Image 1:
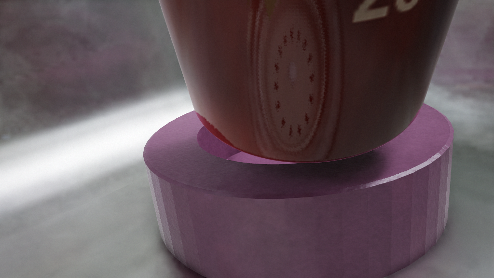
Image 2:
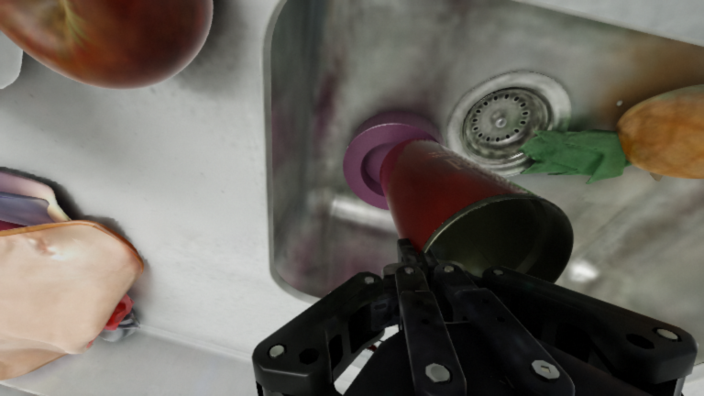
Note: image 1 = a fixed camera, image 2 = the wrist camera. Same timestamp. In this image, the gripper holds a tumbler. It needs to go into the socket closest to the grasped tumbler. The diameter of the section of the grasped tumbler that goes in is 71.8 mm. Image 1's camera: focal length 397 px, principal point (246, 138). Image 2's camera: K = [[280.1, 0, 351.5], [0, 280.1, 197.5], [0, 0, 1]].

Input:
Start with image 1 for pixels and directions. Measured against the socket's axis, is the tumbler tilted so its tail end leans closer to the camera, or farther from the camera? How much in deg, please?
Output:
Closer, 22°
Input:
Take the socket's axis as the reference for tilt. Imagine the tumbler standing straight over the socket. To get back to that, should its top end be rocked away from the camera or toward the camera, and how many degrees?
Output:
Away from the camera, 22 degrees.
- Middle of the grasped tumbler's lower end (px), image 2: (413, 171)
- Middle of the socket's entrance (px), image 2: (393, 172)
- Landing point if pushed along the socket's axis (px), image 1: (307, 148)
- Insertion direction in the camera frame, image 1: [0.11, 0.93, 0.35]
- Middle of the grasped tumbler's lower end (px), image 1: (303, 86)
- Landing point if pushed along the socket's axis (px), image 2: (413, 160)
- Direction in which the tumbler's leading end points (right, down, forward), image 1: [0.10, 0.73, 0.67]
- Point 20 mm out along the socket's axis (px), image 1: (286, 74)
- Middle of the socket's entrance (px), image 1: (290, 124)
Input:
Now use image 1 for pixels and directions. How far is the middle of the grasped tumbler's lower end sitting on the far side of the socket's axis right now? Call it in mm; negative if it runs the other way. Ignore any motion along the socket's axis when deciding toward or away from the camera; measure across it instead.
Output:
-26
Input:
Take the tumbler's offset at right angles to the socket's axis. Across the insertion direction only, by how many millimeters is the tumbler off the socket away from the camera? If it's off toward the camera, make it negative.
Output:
-26 mm
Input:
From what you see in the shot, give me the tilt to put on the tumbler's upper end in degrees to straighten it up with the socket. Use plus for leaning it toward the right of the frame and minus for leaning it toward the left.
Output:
-2°
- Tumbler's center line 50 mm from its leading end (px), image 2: (432, 193)
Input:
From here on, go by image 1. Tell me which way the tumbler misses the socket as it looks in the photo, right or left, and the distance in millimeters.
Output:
Right, 6 millimeters
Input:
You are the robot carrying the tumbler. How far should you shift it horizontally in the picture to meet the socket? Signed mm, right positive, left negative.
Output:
-6 mm
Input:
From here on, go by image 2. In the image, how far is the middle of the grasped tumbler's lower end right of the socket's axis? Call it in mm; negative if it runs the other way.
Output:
20
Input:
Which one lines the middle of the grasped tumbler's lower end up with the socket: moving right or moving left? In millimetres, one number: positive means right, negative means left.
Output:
-20
